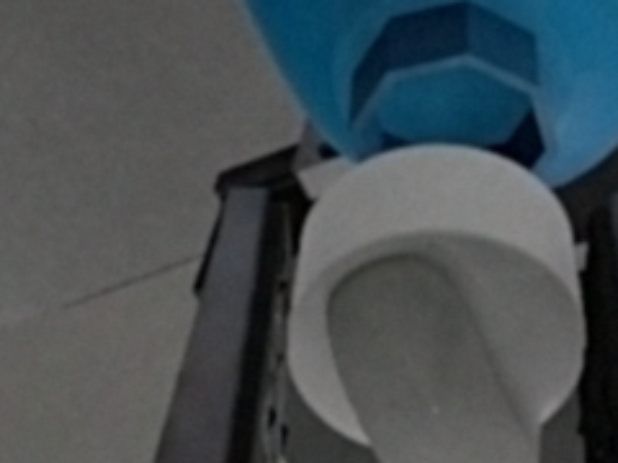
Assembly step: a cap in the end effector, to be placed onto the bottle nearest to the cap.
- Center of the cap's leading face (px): (437, 254)
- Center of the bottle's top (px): (453, 141)
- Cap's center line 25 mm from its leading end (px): (436, 415)
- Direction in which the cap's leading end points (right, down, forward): [-0.04, -0.48, 0.88]
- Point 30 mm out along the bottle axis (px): (456, 307)
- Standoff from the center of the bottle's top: 19.3 mm
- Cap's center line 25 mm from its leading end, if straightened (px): (438, 416)
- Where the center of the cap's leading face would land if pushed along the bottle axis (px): (436, 152)
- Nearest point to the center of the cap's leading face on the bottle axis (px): (455, 242)
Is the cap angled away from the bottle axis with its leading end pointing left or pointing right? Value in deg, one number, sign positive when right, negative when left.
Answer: 0
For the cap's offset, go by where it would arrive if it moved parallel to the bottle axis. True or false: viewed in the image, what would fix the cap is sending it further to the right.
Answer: True
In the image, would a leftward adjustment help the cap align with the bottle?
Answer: No
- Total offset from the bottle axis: 2.7 mm
